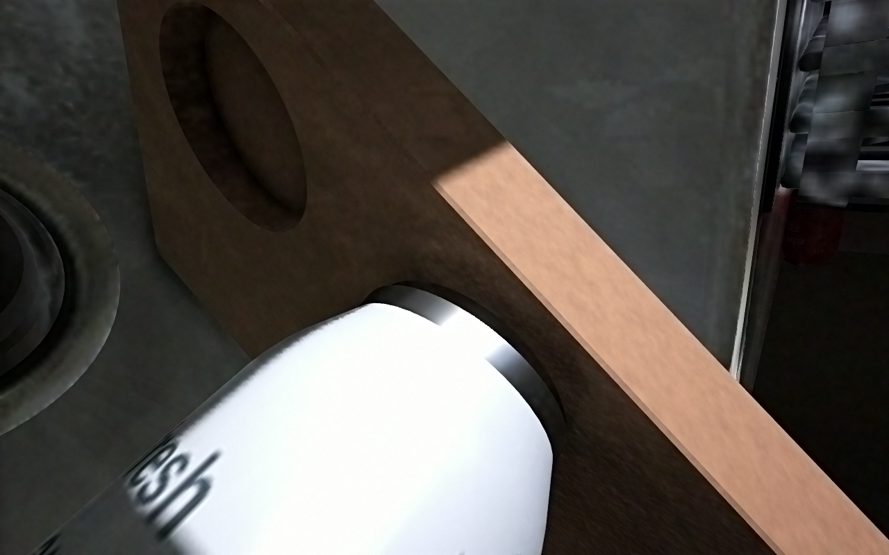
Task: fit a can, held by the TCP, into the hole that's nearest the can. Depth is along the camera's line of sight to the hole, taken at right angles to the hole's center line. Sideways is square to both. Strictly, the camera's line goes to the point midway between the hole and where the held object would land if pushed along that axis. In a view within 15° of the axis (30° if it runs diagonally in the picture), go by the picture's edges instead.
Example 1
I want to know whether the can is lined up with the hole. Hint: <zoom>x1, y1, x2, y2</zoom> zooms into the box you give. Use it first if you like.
<zoom>230, 65, 720, 555</zoom>
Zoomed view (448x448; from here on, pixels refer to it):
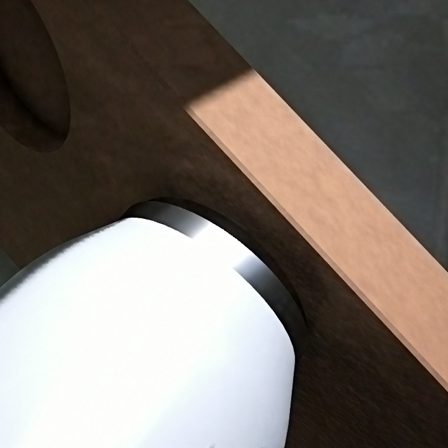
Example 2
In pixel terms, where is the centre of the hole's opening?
[206, 288]
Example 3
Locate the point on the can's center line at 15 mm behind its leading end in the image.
[155, 350]
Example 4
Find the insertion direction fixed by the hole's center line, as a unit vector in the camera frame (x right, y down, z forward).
[0.59, -0.50, 0.63]
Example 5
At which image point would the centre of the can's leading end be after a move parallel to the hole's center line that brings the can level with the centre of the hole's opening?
[223, 265]
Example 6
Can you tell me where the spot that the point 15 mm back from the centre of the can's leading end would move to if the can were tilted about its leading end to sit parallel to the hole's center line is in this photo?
[153, 344]
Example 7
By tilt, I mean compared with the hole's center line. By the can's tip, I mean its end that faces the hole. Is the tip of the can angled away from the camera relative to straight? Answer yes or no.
no
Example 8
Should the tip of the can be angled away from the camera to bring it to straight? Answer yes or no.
yes
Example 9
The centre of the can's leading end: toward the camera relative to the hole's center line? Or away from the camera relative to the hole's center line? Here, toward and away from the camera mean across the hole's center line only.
toward
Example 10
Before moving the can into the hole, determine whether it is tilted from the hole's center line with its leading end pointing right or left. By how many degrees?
left, 4°
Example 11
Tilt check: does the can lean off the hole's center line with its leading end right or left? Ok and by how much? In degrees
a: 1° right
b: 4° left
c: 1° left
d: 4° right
b
